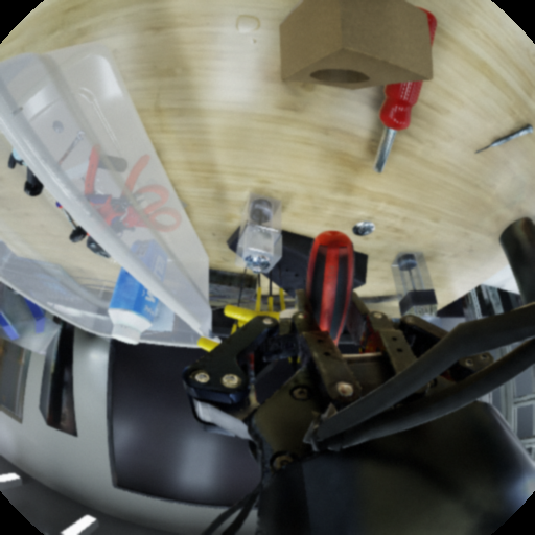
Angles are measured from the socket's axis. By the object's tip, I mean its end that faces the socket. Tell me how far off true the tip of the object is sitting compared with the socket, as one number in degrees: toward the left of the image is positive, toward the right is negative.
2°
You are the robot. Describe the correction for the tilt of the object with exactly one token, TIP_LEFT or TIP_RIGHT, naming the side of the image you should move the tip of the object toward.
TIP_RIGHT
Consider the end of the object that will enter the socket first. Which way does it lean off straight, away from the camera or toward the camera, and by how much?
Away from the camera, 7°
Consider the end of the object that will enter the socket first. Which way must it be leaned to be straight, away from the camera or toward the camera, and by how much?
Toward the camera, 7°
